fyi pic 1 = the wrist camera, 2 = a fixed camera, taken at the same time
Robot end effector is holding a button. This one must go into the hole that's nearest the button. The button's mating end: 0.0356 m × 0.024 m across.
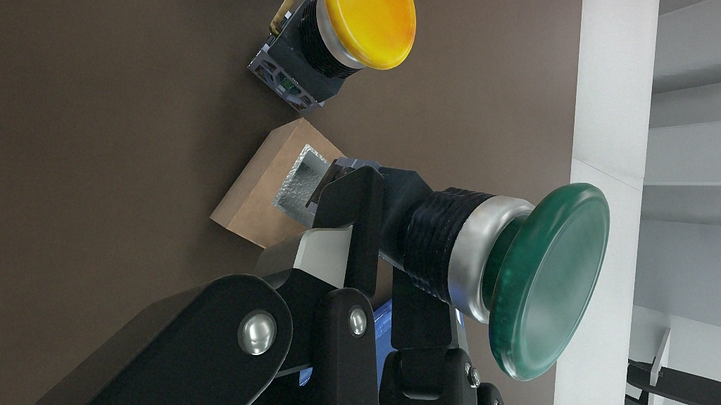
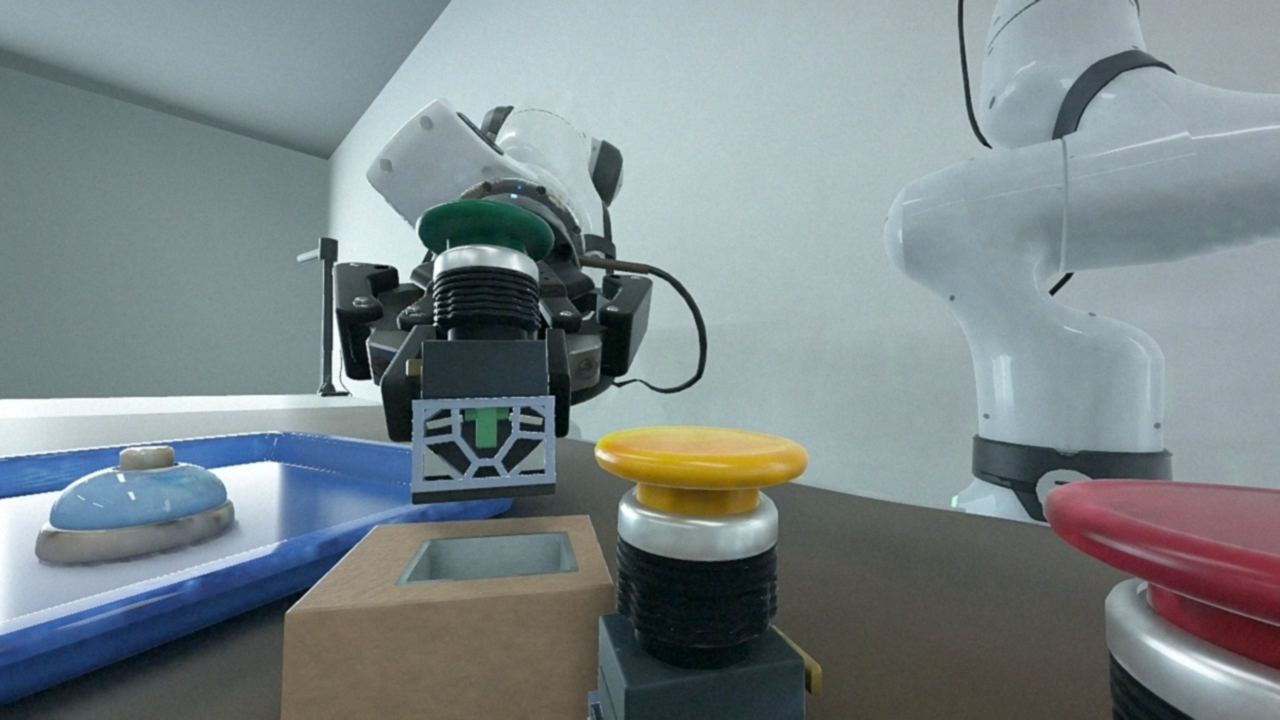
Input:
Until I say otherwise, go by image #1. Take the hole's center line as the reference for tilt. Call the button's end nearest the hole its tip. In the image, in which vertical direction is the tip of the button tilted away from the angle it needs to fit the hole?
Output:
Up

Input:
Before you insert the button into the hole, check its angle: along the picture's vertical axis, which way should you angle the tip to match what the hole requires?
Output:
Down

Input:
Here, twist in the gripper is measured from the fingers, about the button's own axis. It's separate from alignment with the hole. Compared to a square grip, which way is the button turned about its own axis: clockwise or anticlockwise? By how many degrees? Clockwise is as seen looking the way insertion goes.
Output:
0°

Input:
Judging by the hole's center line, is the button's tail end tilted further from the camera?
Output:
no

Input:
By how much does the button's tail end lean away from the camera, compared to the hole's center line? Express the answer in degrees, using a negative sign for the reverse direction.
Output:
-2

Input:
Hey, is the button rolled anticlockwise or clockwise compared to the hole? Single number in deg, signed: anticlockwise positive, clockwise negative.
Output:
1

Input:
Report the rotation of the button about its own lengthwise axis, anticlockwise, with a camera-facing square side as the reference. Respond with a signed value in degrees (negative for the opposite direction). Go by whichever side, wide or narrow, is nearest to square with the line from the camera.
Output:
-13

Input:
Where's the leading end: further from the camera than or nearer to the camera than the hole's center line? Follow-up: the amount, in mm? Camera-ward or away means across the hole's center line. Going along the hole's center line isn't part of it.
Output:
2 mm further

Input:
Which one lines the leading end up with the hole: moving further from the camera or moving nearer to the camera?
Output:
nearer
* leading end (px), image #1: [349, 204]
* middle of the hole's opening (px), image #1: [325, 199]
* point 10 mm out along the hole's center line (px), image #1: [337, 201]
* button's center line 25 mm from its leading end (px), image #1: [387, 219]
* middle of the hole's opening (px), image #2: [495, 553]
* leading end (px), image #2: [489, 495]
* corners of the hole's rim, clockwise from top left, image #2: [431, 540], [563, 532], [570, 569], [405, 582]
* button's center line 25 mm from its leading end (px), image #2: [490, 404]
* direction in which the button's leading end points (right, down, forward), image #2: [0.04, 0.99, -0.16]
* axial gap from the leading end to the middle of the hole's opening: 16 mm
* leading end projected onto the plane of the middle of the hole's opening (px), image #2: [487, 554]
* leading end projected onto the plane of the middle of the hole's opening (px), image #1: [328, 202]

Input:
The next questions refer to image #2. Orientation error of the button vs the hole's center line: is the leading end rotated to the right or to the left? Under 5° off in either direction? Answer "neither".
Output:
neither
